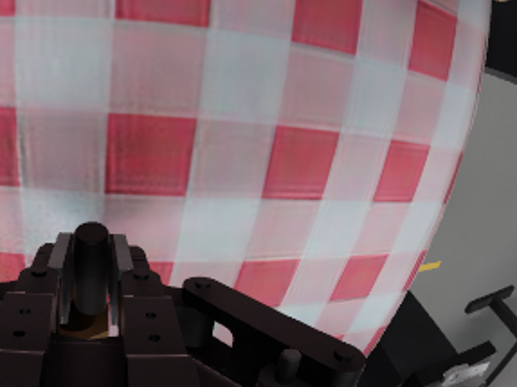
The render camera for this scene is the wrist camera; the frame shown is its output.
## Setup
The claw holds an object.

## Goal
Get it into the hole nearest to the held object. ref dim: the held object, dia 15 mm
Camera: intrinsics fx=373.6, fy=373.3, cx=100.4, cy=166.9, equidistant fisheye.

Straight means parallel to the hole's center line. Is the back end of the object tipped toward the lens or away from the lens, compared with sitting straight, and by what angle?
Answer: Toward the lens, 5°
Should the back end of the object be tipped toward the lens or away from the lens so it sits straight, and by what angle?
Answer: Away from the lens, 5°
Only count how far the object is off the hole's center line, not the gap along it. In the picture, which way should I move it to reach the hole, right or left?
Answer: left
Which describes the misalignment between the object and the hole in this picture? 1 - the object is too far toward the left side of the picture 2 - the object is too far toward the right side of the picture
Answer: 2
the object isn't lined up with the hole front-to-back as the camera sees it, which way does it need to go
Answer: forward, toward the camera
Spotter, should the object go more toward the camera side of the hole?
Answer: Yes
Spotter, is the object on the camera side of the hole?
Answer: No
